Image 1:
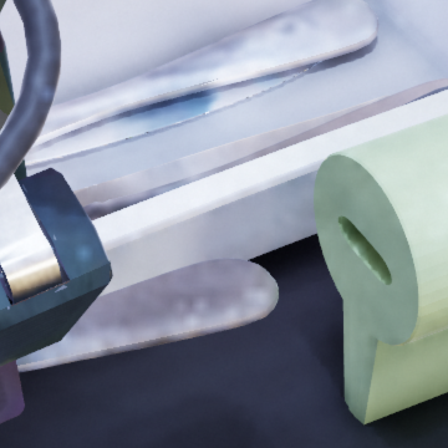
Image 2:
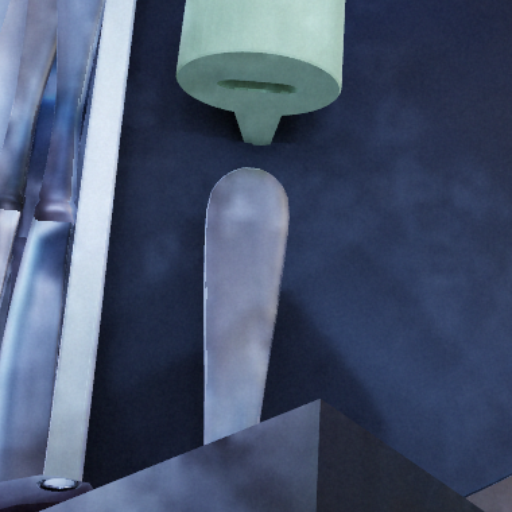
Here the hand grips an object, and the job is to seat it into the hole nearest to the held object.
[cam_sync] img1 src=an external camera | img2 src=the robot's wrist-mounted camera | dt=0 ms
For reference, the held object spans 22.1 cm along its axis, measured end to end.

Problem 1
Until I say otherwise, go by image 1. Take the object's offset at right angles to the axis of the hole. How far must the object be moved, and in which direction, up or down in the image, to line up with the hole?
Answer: 0.9 mm down
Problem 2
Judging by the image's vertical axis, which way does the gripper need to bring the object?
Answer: Down
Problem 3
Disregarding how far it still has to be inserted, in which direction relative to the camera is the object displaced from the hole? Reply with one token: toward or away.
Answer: toward
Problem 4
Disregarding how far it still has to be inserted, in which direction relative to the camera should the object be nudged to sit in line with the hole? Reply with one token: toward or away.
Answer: away
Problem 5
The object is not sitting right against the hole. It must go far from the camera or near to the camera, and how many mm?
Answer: Far from the camera, by 1.2 mm.
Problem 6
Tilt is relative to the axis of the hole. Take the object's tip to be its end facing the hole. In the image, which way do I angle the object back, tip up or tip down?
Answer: Tip up
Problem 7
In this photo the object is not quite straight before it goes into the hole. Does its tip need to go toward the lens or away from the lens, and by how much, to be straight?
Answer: Toward the lens, 5°
